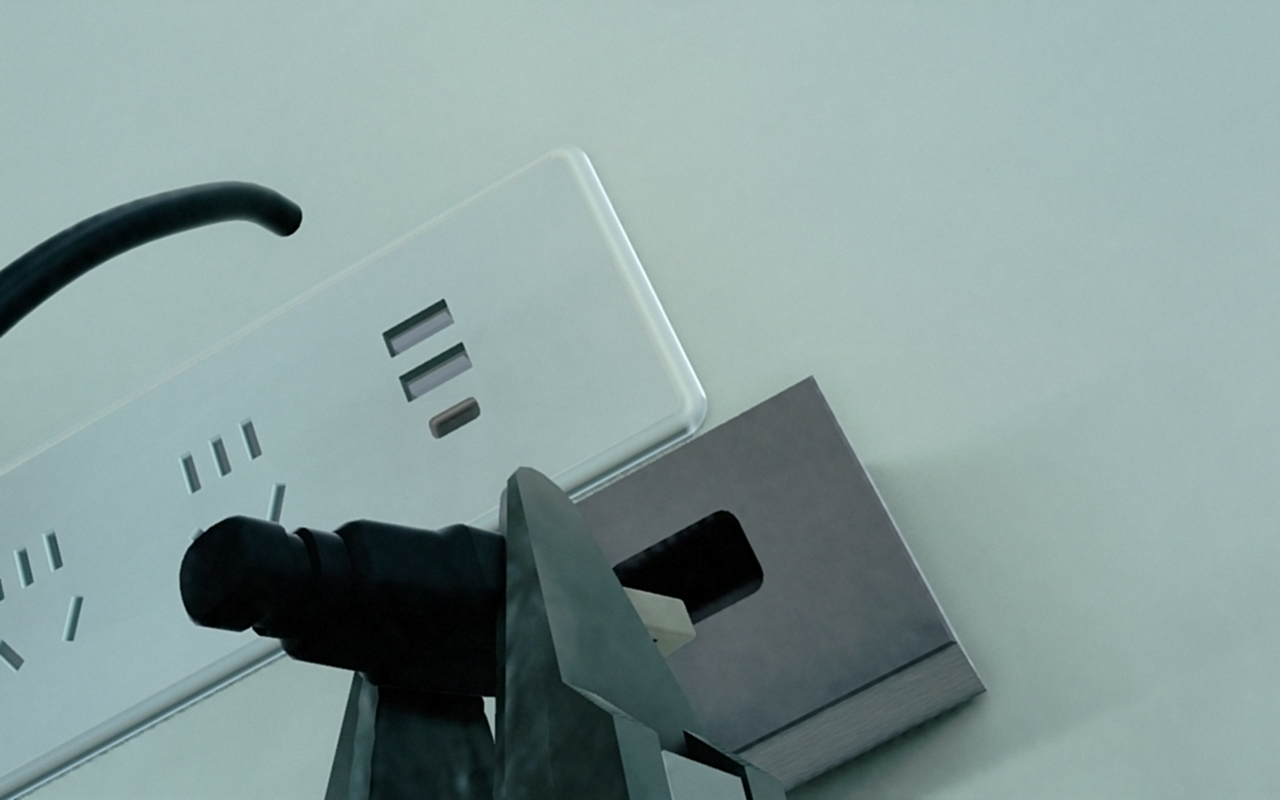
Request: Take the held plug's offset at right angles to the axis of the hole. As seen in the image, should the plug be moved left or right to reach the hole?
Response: Left

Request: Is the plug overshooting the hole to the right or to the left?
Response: right

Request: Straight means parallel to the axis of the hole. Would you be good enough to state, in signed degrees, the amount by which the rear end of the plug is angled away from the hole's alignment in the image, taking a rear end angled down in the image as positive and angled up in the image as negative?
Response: +2°

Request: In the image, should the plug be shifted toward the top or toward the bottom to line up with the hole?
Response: Toward the top

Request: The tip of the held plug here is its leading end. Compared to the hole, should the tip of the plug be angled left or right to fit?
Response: Left.
